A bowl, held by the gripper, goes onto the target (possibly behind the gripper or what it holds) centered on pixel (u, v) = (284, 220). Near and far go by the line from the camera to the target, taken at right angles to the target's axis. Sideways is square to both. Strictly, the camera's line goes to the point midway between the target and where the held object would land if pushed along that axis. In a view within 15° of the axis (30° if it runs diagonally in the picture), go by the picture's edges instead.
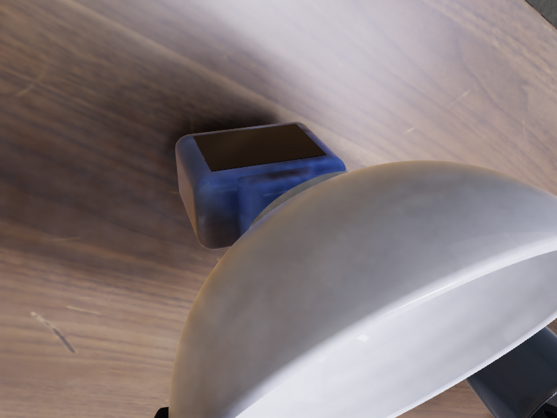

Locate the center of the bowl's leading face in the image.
(312, 222)

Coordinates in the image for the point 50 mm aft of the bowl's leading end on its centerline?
(378, 341)

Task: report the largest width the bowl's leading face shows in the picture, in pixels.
147 px

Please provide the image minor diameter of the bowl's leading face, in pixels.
71 px

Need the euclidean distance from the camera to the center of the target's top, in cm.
20.0 cm

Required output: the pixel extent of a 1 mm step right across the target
2.6

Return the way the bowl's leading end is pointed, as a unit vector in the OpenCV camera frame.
[-0.40, -0.76, 0.52]

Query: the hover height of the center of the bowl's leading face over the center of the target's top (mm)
10 mm

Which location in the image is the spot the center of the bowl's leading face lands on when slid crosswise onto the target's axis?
(293, 234)

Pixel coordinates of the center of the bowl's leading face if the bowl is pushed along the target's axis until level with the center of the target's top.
(302, 208)

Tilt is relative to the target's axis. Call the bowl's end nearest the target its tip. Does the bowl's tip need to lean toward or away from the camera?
It needs to lean away from the camera.
